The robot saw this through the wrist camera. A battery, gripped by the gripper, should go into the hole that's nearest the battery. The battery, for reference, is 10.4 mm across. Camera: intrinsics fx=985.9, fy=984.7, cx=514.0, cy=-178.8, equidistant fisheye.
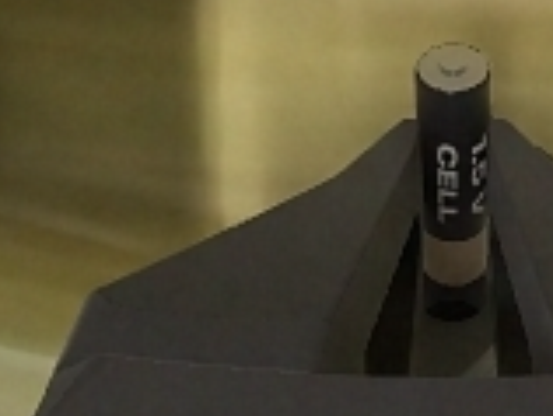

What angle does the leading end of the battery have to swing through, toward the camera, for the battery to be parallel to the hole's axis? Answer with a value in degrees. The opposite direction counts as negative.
-3.0

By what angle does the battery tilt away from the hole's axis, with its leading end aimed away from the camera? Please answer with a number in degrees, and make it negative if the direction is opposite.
-3.0

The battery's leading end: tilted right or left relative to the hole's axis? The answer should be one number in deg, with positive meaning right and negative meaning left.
0.3

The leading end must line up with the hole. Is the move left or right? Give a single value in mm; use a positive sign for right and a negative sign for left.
-0.3

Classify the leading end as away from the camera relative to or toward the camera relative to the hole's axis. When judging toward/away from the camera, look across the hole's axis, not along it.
away

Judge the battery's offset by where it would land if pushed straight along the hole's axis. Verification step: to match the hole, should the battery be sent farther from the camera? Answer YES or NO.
NO

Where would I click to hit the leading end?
(454, 261)

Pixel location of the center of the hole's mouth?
(452, 290)

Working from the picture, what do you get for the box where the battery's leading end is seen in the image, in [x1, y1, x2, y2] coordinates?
[421, 237, 486, 287]

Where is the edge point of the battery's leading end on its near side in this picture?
(454, 287)

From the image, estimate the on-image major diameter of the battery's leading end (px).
65 px

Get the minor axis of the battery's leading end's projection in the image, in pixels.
50 px

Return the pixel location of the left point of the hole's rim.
(414, 290)

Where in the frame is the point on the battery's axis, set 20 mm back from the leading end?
(453, 182)

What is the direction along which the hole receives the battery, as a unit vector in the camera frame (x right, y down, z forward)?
[-0.04, 0.86, 0.52]

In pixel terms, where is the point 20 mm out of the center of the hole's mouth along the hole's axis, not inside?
(452, 220)

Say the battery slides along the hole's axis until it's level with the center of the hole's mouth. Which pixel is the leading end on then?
(454, 272)
